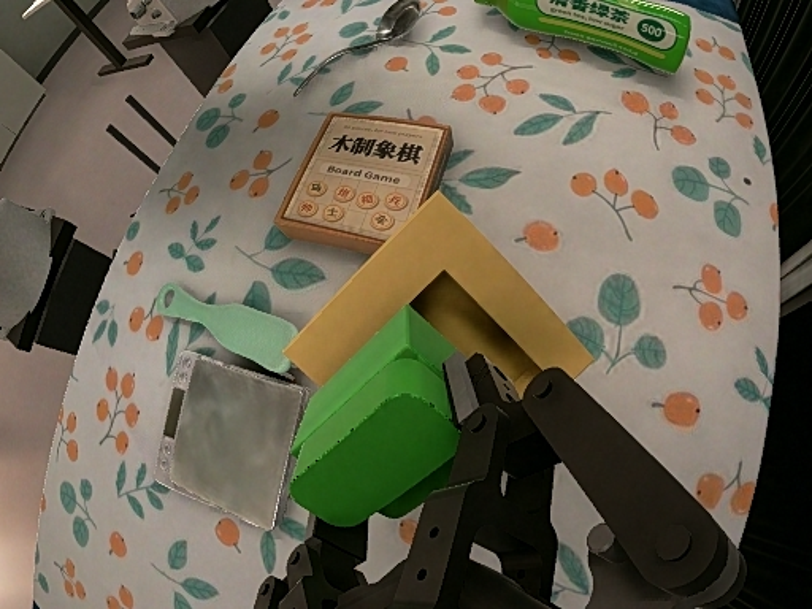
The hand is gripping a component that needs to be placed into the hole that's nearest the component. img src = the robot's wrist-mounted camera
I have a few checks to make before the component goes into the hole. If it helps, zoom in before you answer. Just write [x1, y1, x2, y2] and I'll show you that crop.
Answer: [270, 110, 670, 510]
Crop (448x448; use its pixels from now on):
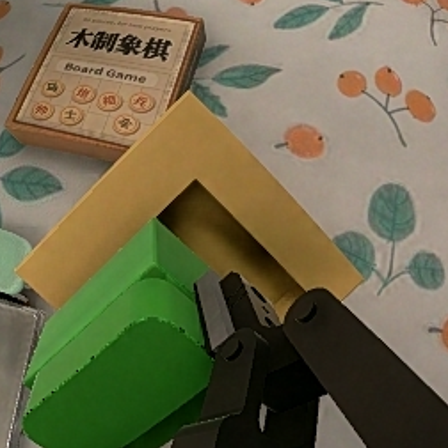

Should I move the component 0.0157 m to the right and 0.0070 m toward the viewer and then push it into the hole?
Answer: No. Tilt the component's rear end 7 degrees toward the viewer, pivoting on its leading end. Then make that move, and push it straight in.

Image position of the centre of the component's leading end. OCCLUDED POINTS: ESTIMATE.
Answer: x=156, y=324

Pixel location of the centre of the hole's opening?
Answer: x=194, y=294

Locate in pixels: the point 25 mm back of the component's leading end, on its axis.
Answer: x=157, y=362

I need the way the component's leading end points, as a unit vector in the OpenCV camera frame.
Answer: [0.00, -0.32, 0.95]

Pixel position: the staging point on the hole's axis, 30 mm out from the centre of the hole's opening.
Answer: x=200, y=327

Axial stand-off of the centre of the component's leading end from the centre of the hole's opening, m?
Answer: 0.0095 m

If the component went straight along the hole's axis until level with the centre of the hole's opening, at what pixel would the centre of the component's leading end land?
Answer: x=156, y=314
